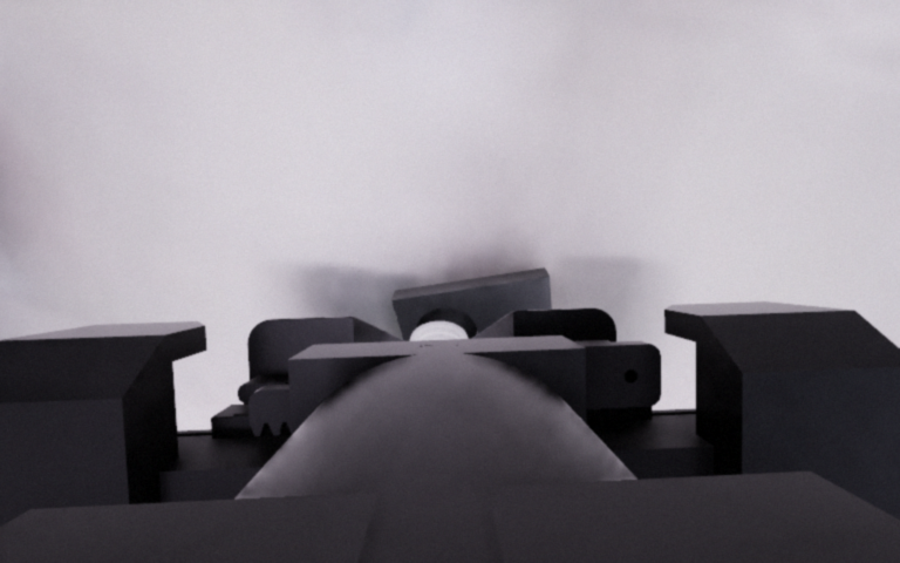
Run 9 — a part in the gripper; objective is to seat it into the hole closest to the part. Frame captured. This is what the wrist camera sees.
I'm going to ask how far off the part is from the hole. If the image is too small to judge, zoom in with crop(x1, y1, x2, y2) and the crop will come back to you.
crop(380, 260, 510, 390)
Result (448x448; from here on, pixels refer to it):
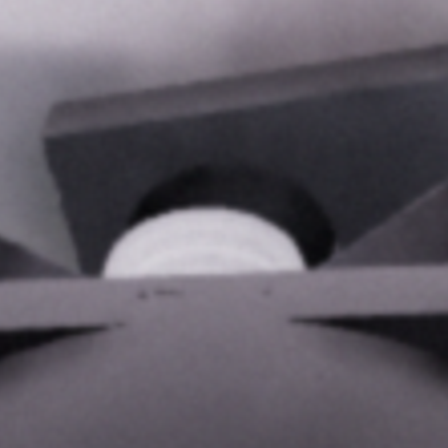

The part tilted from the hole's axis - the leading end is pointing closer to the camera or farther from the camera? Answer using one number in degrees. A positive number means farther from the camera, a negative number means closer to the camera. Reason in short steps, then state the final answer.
If it were straight, the part would be seen about 35° from end-on
It's seen about 50° from end-on
Its rear end leans 50 - 35 = 15° farther from the camera, so its leading end points closer to the camera
Answer: -15

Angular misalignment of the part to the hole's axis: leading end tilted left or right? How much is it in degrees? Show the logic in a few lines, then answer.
Leading end at (204, 274)
10 mm back along its center line: (205, 330)
If it were straight, that would be at (198, 317)
The difference has a component of 7.9 px right
At about 7.2 px/mm, that's 7.9 / 7.2 = 1.1 mm
Its rear end leans asin(1.1 / 10) = 6° that way, so its leading end points left
Answer: Left, 6°

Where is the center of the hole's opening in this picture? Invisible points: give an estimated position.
(230, 256)

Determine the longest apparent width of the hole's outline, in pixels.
214 px

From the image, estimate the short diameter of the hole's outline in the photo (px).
179 px

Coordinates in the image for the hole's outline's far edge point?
(220, 342)

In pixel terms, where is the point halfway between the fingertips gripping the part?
(216, 313)

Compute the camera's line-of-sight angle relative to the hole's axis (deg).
34°

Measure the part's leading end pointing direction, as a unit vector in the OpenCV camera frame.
[-0.04, -0.63, 0.77]

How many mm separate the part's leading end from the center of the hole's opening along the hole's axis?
4.7 mm

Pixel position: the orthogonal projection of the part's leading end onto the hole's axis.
(228, 274)
